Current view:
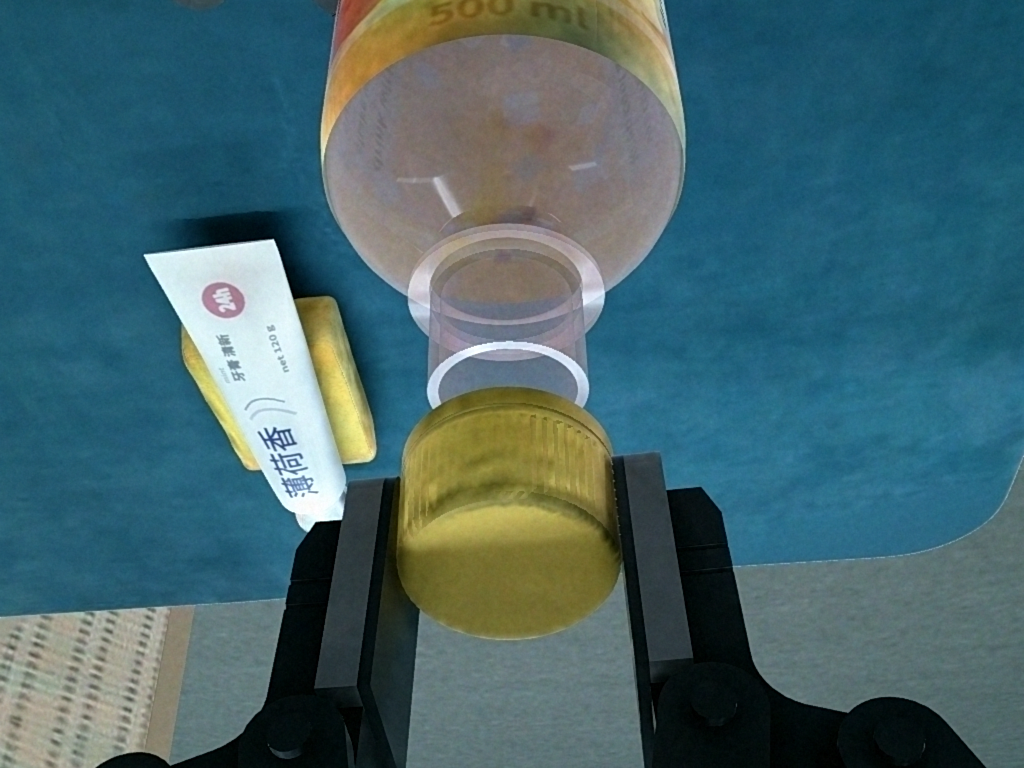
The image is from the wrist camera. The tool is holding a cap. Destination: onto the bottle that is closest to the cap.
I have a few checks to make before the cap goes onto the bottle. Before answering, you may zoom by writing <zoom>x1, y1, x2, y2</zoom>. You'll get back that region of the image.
<zoom>220, 240, 670, 690</zoom>
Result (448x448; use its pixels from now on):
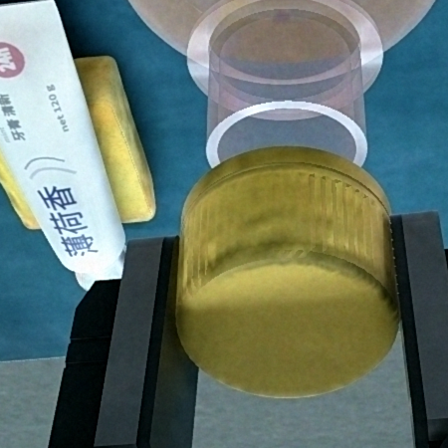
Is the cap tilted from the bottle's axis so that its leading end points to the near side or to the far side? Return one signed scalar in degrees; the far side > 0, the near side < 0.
13
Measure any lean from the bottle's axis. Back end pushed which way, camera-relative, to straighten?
Away from the camera.
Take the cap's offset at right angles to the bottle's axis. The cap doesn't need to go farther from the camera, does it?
Yes, it does.
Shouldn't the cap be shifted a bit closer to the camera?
No
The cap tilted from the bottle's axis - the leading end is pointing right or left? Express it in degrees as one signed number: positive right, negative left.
0
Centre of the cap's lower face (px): [286, 226]
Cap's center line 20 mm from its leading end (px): [288, 331]
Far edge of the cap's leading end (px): [287, 297]
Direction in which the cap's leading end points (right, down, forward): [-0.01, -0.64, 0.76]
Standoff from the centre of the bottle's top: 1.67 cm
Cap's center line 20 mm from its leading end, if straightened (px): [287, 350]
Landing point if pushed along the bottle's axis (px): [286, 134]
